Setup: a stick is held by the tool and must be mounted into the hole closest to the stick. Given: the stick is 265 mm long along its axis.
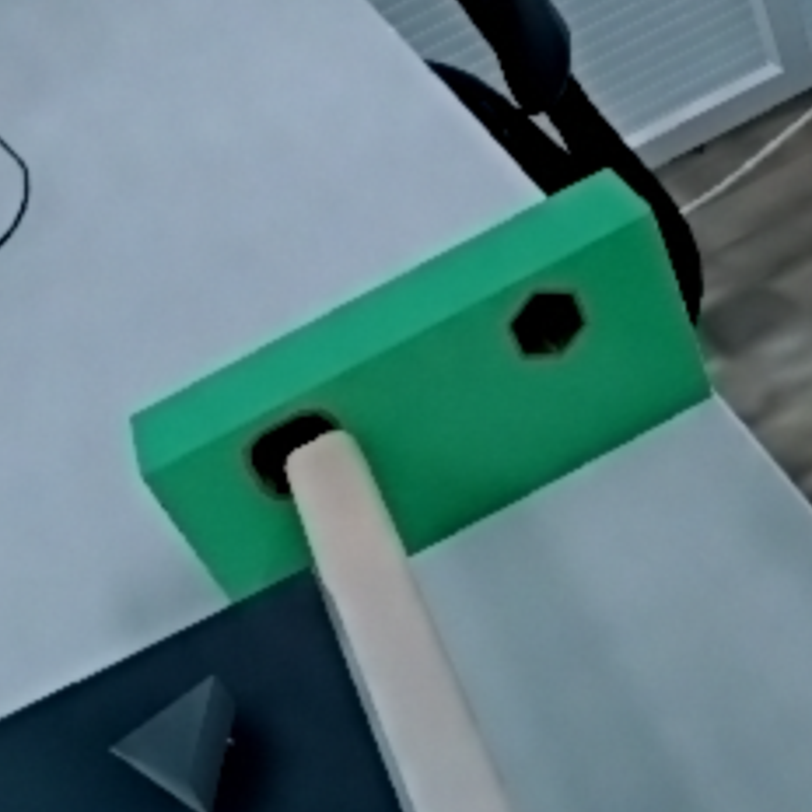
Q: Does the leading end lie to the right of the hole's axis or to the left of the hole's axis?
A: right
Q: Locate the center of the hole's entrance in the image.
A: [297, 455]
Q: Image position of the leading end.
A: [325, 464]
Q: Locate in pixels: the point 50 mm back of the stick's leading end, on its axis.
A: [400, 660]
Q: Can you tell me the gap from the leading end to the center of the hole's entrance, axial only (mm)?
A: 1.8 mm
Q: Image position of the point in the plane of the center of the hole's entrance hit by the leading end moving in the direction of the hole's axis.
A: [322, 459]
